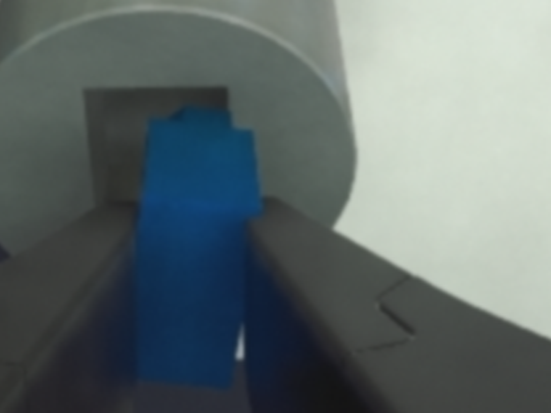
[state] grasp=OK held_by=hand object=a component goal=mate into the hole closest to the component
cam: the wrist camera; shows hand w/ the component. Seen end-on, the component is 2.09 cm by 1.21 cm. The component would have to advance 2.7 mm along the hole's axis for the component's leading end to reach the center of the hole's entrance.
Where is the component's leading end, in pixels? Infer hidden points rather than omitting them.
(189, 169)

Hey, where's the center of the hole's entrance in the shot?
(160, 170)

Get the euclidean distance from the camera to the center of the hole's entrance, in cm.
15.5 cm

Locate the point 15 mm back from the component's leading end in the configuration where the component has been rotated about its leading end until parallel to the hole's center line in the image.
(186, 264)

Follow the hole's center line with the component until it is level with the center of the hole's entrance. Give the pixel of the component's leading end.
(189, 154)

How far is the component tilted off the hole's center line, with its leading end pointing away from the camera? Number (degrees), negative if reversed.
15.0

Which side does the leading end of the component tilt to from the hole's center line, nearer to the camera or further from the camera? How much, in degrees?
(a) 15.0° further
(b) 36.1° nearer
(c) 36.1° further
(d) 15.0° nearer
a

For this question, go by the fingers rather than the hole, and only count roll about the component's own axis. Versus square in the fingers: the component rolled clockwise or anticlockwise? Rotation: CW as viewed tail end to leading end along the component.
clockwise

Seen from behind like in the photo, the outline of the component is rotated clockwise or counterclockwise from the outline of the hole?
clockwise

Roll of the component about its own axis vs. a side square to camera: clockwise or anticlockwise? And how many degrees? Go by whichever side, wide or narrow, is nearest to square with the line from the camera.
clockwise, 8.5°

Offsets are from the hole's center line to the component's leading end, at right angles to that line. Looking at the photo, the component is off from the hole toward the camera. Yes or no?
Yes

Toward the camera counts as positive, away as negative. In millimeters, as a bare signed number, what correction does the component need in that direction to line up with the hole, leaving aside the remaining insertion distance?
-2.7
